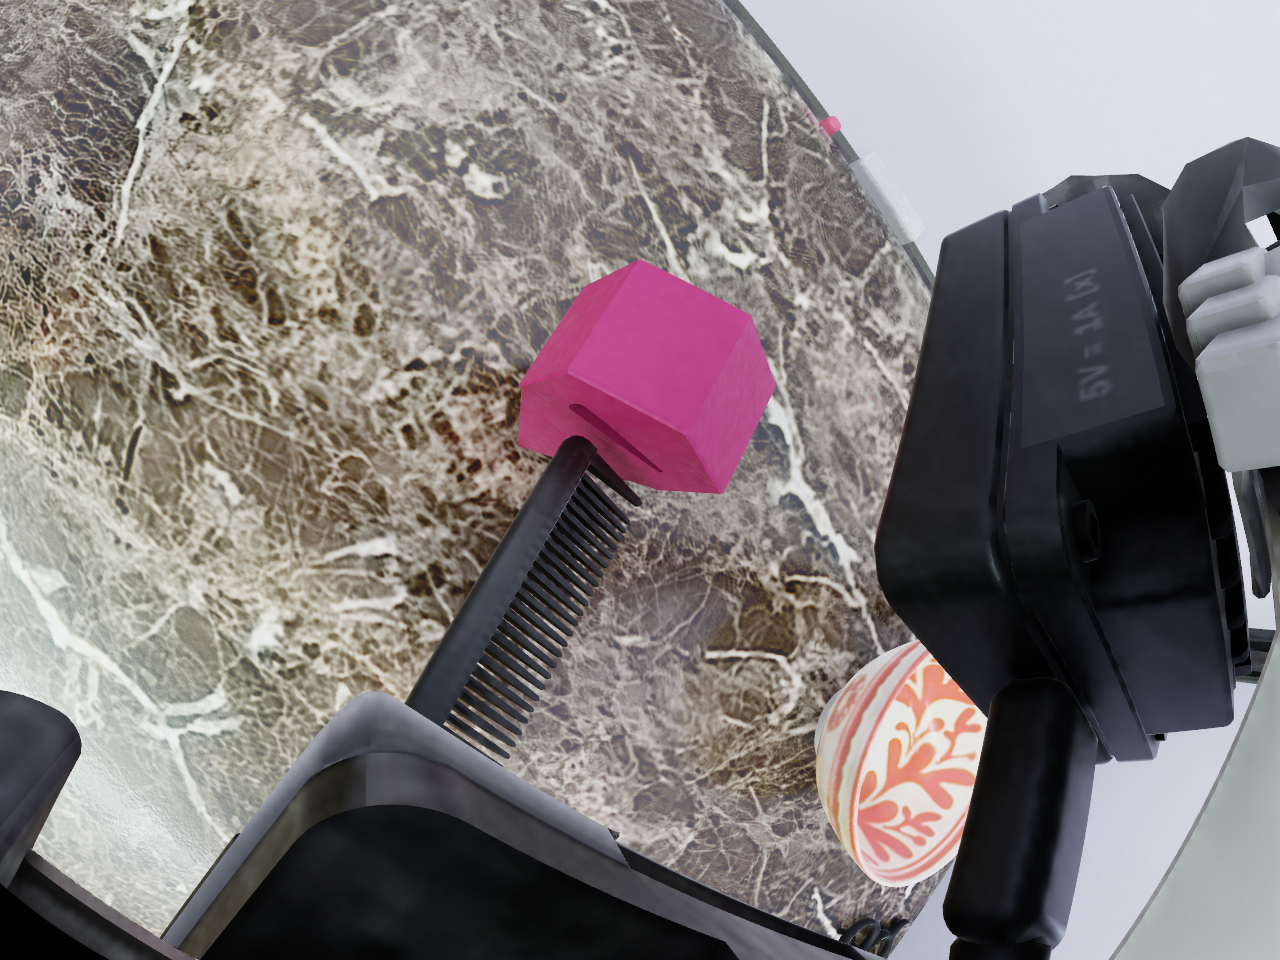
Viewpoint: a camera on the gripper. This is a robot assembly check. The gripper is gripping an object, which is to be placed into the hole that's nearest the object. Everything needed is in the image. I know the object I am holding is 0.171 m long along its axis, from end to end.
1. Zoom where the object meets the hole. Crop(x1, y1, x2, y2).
crop(260, 340, 820, 900)
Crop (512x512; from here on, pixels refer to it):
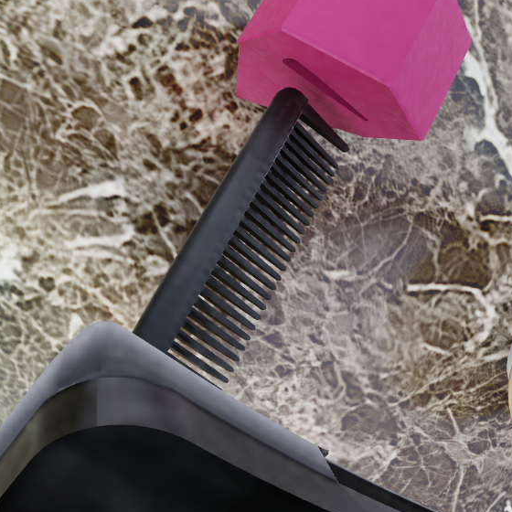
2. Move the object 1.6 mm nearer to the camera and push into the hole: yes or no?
No. Swing the object's tail end 23° further from the camera, pivoting on its leading end. Then make that move, and slide it straight in.
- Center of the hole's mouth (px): (327, 90)
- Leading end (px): (318, 116)
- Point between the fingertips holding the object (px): (157, 404)
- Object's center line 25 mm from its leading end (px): (278, 190)
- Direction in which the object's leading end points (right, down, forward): [0.35, -0.71, 0.62]
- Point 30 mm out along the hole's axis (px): (270, 191)
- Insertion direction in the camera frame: [0.47, -0.85, 0.26]
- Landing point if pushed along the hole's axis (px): (330, 94)
